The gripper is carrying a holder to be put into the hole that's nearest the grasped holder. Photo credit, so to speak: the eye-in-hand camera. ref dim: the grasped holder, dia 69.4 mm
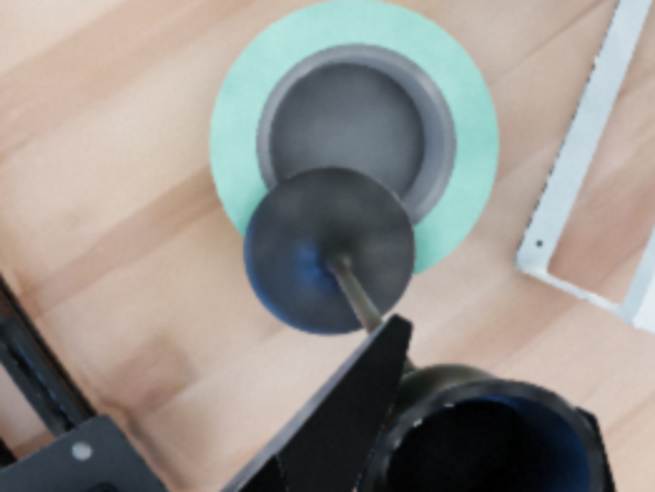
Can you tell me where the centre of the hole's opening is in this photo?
x=358, y=144

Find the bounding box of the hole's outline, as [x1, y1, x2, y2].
[269, 56, 443, 232]

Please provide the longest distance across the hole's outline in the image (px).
177

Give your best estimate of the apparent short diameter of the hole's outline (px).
174

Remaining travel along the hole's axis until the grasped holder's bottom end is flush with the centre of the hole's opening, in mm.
Can't tell exactly when looking along the axis: roughly 0 to 20 mm. A side view would settle it.

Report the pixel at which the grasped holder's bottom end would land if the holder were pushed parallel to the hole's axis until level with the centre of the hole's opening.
x=329, y=250

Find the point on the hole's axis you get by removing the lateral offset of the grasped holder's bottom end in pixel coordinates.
x=359, y=144

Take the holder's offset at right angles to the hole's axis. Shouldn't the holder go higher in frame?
Yes

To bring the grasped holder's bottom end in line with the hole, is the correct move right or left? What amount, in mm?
11.9 mm right

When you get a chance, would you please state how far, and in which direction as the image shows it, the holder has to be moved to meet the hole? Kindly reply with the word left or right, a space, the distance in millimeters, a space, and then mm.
right 11.9 mm
